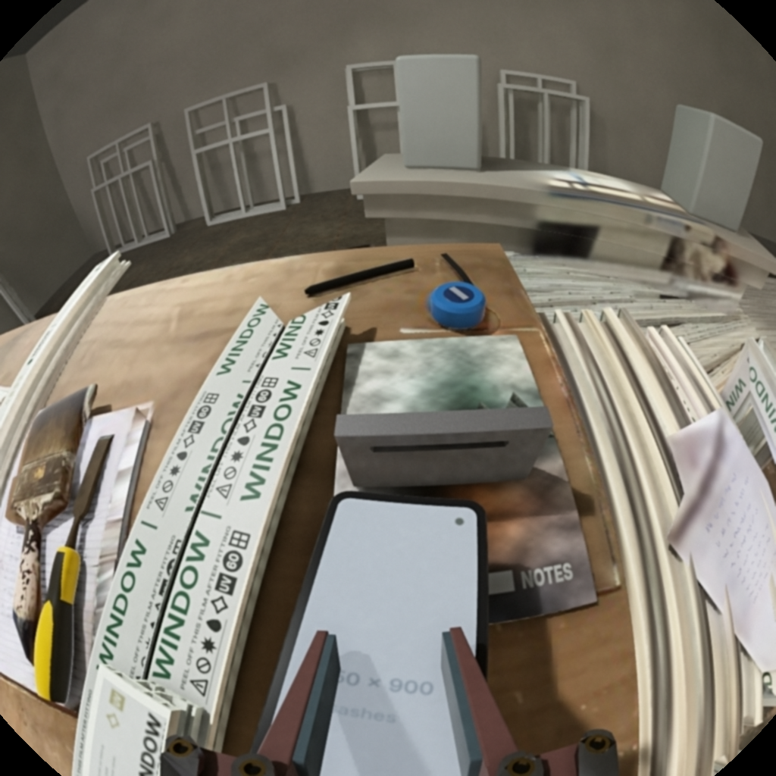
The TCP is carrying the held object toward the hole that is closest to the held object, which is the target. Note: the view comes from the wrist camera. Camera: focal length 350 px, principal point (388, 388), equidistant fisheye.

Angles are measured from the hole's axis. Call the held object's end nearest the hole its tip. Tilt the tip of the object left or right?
Left
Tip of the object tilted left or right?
Right
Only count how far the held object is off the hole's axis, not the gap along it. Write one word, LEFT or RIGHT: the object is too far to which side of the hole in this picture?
LEFT
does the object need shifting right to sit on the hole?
yes
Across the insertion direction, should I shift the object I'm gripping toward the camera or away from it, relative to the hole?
I should shift it away from the camera.
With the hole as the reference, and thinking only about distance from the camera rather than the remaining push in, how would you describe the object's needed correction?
Further from the camera
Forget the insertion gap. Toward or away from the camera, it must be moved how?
Away from the camera
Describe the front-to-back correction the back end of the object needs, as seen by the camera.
Leaning away from the camera
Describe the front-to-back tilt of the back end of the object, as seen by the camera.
Leaning toward the camera
